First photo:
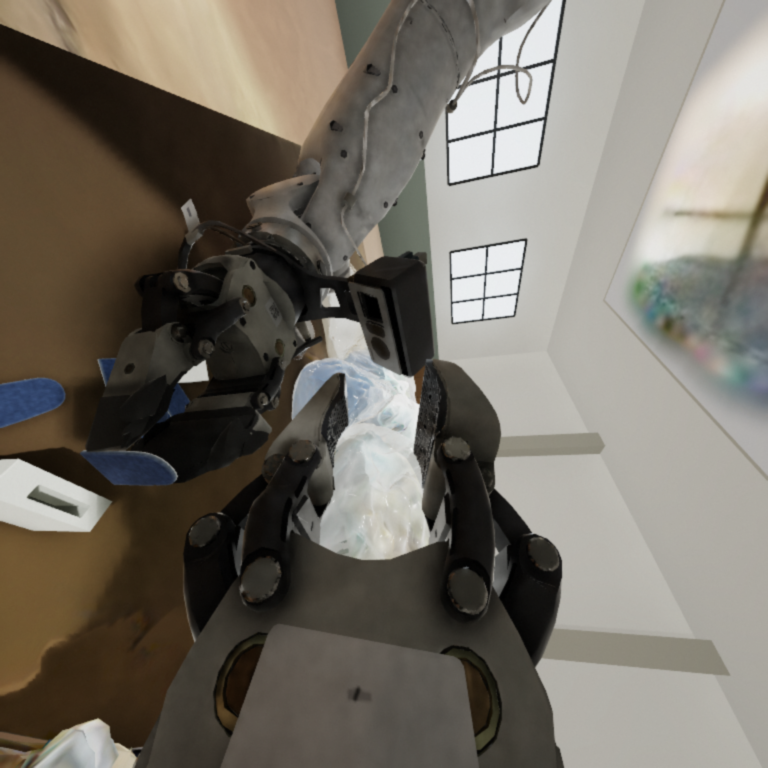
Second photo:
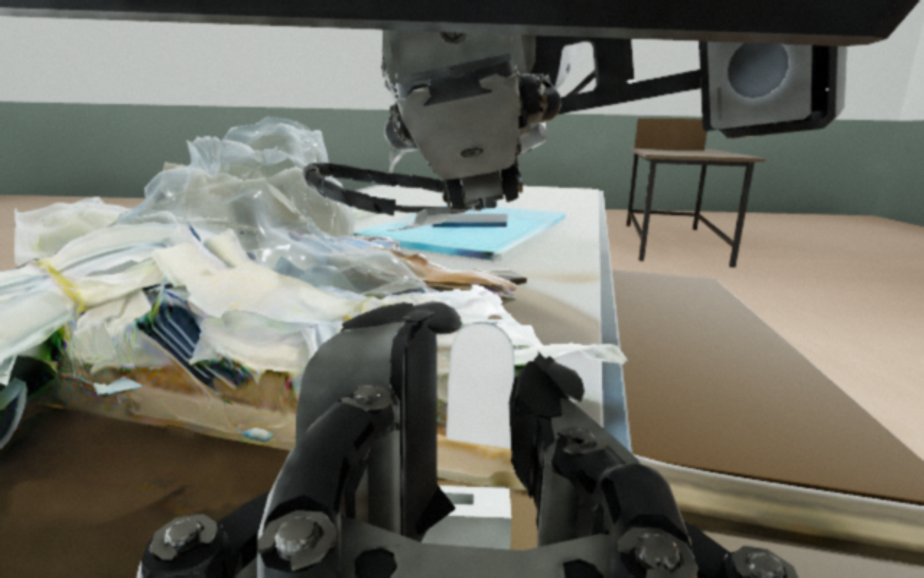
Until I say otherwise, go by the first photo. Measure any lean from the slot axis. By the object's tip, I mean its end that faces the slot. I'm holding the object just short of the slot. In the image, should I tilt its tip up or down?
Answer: Down
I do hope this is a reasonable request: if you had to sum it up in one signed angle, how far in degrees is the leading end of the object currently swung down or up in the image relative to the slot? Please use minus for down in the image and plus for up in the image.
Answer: +2.3°
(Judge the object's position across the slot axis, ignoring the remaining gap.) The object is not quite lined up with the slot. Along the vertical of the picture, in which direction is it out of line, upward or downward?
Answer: Upward
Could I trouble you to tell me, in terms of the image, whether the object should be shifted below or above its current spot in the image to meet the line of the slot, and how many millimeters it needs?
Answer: Below, 13.3 mm
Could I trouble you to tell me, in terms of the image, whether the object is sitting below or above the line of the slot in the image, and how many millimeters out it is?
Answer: Above, 13.3 mm
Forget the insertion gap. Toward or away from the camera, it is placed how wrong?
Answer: Too much toward the camera
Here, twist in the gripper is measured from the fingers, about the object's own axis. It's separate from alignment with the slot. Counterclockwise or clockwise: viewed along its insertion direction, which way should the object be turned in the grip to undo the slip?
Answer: It should be turned counterclockwise in the grip.
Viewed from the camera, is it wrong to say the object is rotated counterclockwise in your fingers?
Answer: Yes
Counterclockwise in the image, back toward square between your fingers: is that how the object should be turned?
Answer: Yes
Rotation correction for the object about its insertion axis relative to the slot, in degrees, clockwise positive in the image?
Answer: -12.1
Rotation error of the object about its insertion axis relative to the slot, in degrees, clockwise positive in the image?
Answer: +12.1
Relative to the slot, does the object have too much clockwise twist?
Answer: Yes.
